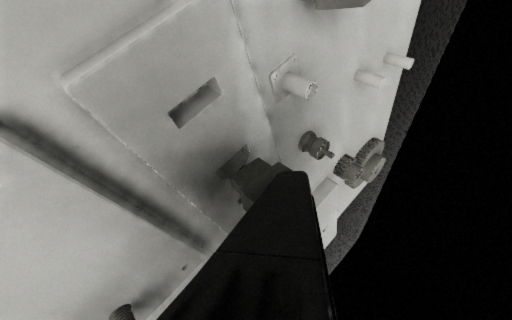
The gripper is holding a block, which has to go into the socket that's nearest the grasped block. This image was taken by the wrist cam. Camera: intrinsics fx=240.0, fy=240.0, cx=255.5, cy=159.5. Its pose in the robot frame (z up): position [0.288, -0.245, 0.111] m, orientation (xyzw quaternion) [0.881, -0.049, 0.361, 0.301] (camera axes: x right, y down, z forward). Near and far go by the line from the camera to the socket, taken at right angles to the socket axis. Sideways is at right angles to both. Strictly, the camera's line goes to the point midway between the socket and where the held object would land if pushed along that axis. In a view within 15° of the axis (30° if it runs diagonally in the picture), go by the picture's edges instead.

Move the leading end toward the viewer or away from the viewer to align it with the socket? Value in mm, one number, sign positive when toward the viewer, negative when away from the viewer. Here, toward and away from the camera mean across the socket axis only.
0
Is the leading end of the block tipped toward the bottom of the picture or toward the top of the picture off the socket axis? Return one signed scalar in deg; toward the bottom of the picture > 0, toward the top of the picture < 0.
1.5
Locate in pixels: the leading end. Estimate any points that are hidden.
(245, 173)
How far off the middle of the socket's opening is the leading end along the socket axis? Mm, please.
8 mm
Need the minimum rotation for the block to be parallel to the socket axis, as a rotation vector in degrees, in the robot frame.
[4, 2, 0]
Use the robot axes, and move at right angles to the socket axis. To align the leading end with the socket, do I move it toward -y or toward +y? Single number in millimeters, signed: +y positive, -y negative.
0
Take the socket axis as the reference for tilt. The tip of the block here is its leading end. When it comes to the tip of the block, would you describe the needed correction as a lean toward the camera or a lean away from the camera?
Toward
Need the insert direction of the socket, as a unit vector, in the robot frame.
[0.00, 0.00, -1.00]
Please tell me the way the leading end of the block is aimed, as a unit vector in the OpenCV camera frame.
[-0.65, -0.44, 0.62]
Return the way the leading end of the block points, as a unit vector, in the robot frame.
[0.03, -0.08, -1.00]
